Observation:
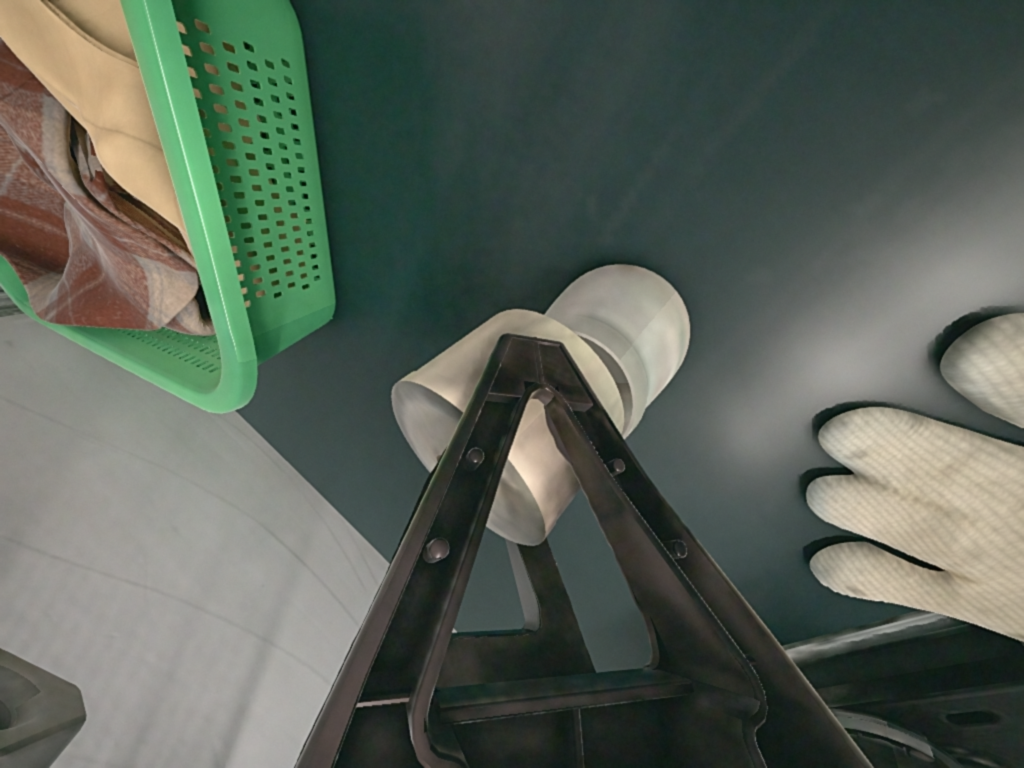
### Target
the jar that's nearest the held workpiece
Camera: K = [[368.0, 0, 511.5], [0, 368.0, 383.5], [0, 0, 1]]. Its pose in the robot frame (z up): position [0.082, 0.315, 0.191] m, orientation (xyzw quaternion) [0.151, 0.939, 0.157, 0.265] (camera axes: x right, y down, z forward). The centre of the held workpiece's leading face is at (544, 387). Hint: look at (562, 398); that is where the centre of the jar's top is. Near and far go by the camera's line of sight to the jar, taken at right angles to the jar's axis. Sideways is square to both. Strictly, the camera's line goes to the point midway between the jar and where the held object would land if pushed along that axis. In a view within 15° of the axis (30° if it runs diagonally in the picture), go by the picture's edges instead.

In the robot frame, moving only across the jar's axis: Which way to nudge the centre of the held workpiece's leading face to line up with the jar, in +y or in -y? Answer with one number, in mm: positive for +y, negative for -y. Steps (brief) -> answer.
Move right ≈ 6.2 mm, along [-0.52, 0.85, 0.00]
Move away from the camera ≈ 5.8 mm, along [0.85, 0.52, 0.00]
y: 6.2 × 0.85 + 5.8 × 0.52 = 8.3 mm
Answer: +8.3

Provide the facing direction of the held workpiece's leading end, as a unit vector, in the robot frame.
[-0.36, -0.17, -0.92]

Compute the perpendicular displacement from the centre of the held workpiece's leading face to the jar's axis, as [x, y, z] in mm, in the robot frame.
[1.7, 8.3, 0.0]

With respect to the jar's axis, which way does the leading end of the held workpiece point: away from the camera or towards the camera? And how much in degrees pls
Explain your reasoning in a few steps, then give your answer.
Leading end at (544, 387)
10 mm back along its center line: (522, 408)
If it were straight, that would be at (530, 401)
The difference has a component of 11.6 px away from the camera
At about 2.97 px/mm, that's 11.6 / 2.97 = 3.9 mm
Its tail end leans asin(3.9 / 10) = 23° that way, so its leading end points towards the camera
Answer: Towards, 23 degrees

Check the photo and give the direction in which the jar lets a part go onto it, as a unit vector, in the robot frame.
[0.00, 0.00, -1.00]

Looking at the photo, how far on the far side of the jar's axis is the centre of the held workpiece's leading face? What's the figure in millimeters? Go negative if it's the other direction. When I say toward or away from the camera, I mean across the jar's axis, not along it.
-5.8

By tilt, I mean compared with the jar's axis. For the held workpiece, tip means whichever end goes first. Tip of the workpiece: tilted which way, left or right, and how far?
2° to the right

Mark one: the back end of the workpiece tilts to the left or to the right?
left
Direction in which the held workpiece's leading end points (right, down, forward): [0.64, -0.57, 0.51]
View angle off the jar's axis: 32 degrees
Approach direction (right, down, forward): [0.45, -0.37, 0.81]
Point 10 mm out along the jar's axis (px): (550, 411)
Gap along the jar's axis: 11.3 mm
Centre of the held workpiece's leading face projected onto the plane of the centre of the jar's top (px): (558, 373)
